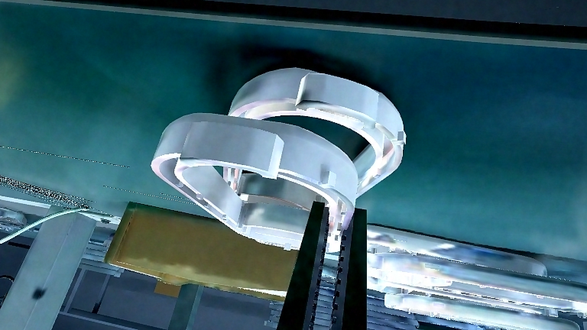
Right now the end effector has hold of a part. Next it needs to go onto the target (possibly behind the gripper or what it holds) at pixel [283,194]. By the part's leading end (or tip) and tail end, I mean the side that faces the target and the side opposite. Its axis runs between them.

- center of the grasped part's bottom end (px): (281, 197)
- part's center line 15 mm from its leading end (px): (274, 228)
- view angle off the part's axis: 75.9°
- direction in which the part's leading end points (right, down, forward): [0.19, -0.92, 0.34]
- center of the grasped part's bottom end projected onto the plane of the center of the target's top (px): (283, 186)
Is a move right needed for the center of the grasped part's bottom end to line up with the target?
yes
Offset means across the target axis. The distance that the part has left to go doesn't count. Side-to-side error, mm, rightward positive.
-0.9 mm
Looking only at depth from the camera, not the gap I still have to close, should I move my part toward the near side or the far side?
Toward the far side.
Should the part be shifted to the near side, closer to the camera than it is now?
No
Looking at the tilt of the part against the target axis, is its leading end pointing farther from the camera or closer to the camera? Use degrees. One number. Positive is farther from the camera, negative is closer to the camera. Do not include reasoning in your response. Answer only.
-3.6
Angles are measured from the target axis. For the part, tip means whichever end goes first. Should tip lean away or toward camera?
away
